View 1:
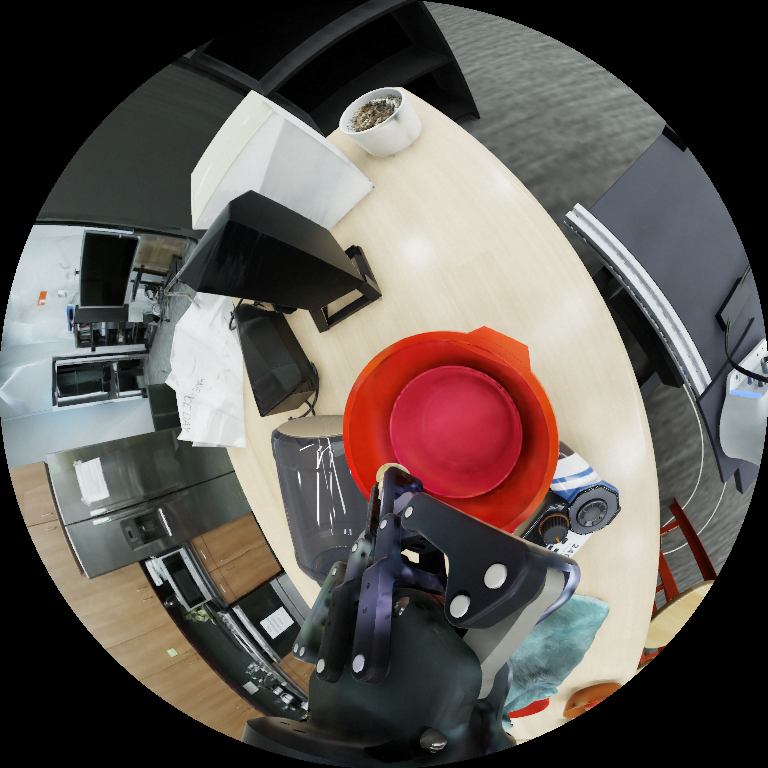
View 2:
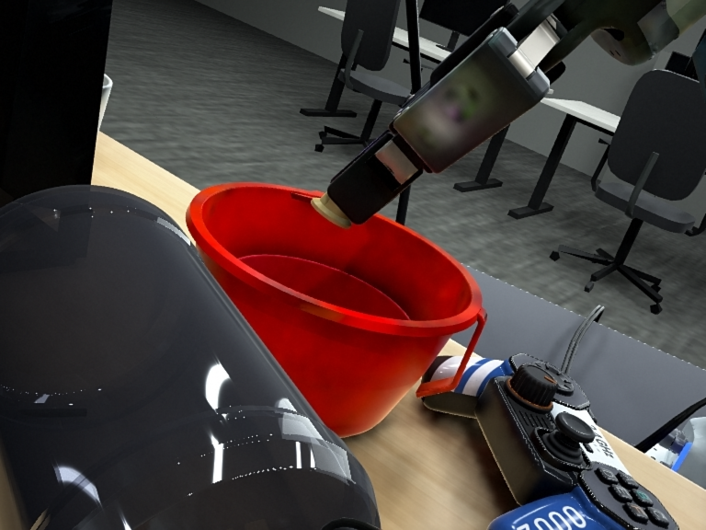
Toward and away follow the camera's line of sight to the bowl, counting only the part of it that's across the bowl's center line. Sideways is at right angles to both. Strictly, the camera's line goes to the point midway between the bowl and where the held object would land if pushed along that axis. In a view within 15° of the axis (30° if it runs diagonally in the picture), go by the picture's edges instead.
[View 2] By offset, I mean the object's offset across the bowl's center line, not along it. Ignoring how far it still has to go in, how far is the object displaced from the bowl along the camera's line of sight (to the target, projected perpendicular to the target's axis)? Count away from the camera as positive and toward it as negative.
-21.8 mm
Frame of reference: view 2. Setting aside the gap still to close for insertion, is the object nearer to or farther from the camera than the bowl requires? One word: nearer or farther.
nearer
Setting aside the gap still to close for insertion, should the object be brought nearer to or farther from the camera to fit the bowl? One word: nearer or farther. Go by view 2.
farther
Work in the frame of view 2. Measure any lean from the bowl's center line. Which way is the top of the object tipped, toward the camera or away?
away
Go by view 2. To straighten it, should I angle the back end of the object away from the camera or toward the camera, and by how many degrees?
Toward the camera, 4 degrees
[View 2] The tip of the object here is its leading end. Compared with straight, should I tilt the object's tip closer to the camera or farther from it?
Farther from the camera.
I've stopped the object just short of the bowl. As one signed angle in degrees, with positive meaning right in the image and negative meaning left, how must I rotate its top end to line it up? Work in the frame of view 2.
-15°
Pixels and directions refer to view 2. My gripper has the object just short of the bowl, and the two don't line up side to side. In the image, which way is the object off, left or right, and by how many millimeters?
Left, 8.9 mm
